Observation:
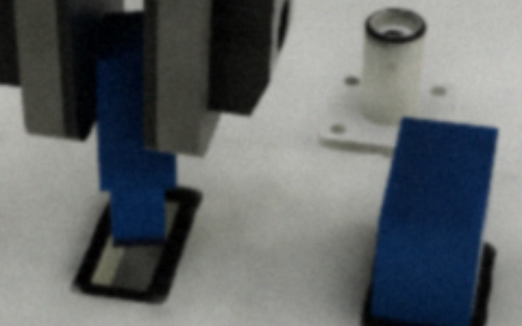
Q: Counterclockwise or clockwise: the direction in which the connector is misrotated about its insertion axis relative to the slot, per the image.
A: counterclockwise

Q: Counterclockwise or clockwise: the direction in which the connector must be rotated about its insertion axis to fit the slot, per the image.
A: clockwise

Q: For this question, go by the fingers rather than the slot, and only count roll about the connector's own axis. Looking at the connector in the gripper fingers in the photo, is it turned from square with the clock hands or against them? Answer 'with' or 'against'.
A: against

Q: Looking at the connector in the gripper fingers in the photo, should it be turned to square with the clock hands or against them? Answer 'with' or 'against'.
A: with

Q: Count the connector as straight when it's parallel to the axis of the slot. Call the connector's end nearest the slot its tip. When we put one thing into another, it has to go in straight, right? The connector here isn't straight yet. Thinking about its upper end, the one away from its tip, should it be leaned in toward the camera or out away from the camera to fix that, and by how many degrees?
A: Out away from the camera, 1.6 degrees.

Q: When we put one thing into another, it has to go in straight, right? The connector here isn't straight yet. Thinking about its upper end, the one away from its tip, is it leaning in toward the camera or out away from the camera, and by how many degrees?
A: In toward the camera, 1.6 degrees.

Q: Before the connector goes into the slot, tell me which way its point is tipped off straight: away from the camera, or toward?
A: Away
